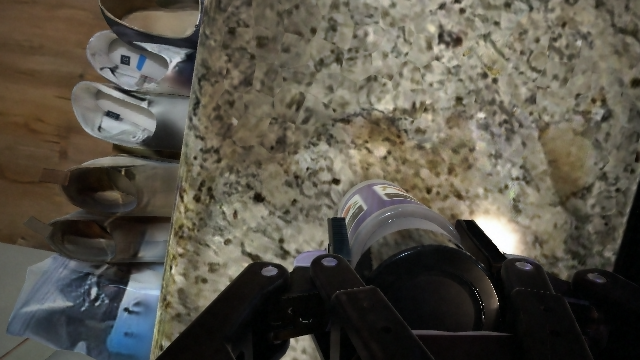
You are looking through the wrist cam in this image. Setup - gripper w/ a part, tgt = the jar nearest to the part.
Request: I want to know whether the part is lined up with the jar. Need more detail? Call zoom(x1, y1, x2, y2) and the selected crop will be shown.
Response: zoom(270, 100, 530, 360)
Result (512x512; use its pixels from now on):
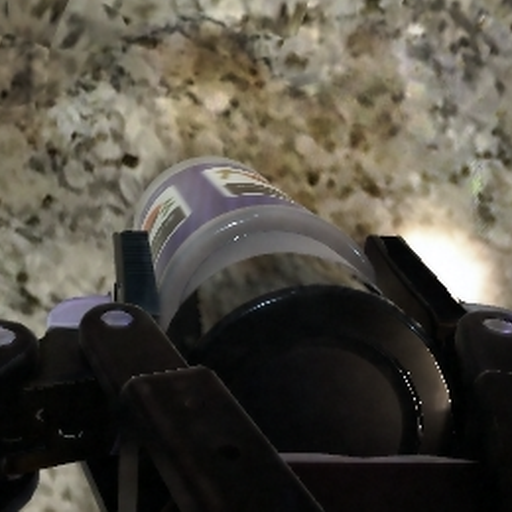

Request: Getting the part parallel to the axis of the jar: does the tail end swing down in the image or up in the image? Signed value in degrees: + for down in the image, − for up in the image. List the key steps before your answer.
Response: Leading end at (281, 374)
20 mm back along its center line: (313, 424)
If it were straight, that would be at (313, 427)
The difference has a component of 2.2 px up in the image
At about 6.17 px/mm, that's 2.2 / 6.17 = 0.4 mm
Its tail end leans asin(0.4 / 20) = 1° that way, so its leading end points down in the image
Final answer: 1

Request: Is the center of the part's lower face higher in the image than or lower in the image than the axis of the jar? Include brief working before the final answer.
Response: Leading end at (281, 374), jar at (296, 360)
Gap along the axis ≈ 0.4 mm
Pushed straight on, it lands at (281, 373)
Its miss has a component of 13.5 px down in the image
Scale that way ≈ 5.33 px/mm
Offset = 13.5 / 5.33 = 2.5 mm
Final answer: Lower

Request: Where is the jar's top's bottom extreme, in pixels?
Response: (293, 462)

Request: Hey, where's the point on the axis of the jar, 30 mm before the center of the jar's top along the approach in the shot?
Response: (352, 442)

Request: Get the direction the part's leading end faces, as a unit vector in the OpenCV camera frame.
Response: [-0.01, -0.11, 0.99]

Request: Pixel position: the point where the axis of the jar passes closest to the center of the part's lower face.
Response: (297, 361)
